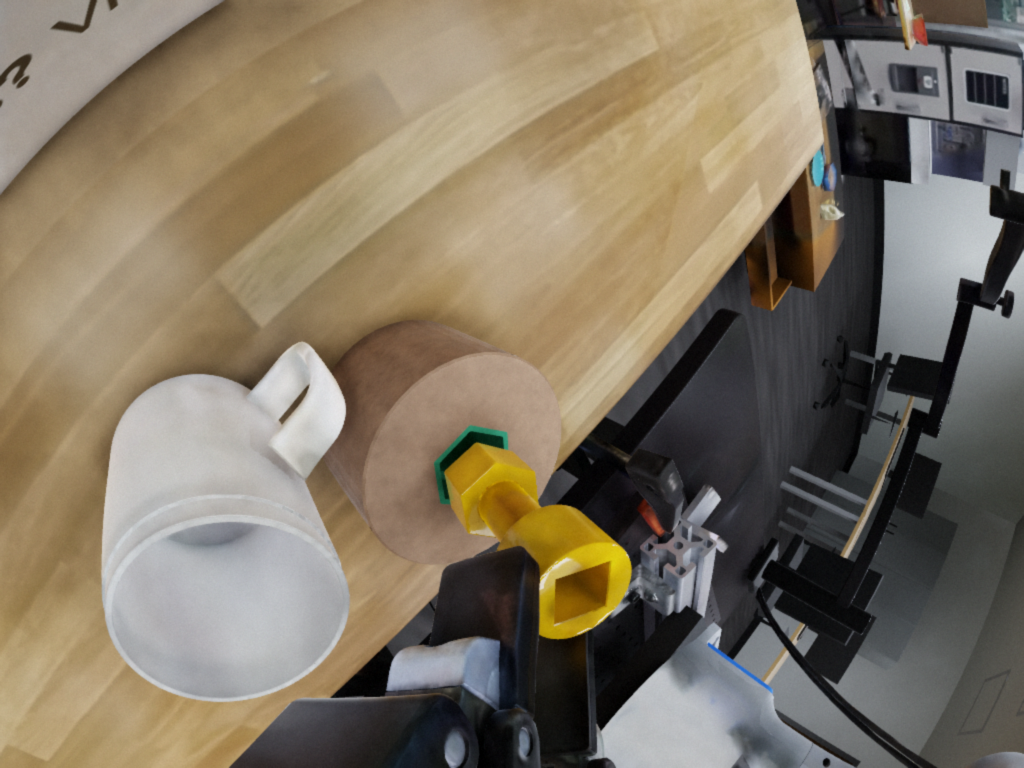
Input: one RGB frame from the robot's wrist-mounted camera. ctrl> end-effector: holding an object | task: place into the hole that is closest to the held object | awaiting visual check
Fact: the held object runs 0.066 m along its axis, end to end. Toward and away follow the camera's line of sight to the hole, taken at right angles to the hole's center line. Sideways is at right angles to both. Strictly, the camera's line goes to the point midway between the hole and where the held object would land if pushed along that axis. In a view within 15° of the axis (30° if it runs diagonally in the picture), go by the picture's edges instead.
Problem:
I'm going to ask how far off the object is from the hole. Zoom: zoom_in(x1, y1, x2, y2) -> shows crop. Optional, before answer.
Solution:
zoom_in(430, 370, 730, 670)
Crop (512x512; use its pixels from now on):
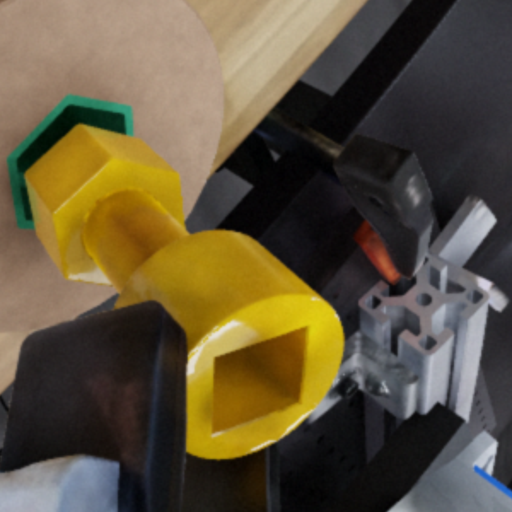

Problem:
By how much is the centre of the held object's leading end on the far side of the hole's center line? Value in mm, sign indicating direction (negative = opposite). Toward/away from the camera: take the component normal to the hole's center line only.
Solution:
-0.3

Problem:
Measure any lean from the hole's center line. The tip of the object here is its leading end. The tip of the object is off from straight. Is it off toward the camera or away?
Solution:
away

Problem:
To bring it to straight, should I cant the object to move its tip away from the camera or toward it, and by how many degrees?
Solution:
Tip toward the camera, 14°
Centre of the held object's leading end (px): [88, 186]
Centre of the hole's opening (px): [75, 167]
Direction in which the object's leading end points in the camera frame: [-0.40, -0.25, 0.88]
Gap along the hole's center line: 6.7 mm
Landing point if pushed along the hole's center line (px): [70, 172]
